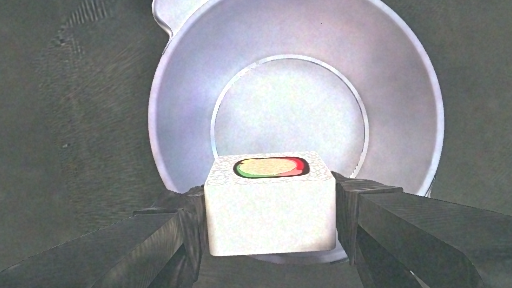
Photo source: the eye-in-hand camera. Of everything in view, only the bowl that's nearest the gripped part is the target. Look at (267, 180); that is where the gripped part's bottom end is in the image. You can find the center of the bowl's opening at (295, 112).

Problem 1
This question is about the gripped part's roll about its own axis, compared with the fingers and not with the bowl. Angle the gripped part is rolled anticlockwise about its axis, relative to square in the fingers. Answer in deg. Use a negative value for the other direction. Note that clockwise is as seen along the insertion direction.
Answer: -1

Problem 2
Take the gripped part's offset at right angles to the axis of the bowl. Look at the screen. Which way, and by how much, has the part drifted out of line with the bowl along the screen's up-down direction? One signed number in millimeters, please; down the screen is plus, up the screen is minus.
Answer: +27.1 mm

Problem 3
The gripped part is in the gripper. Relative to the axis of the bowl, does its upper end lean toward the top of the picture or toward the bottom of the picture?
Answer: Down

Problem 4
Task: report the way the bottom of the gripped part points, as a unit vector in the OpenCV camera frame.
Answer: [0.00, -0.22, 0.98]

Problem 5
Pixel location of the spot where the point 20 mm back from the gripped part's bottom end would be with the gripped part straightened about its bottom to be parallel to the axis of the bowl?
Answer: (267, 179)

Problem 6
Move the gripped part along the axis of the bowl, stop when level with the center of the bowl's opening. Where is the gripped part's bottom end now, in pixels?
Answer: (267, 180)
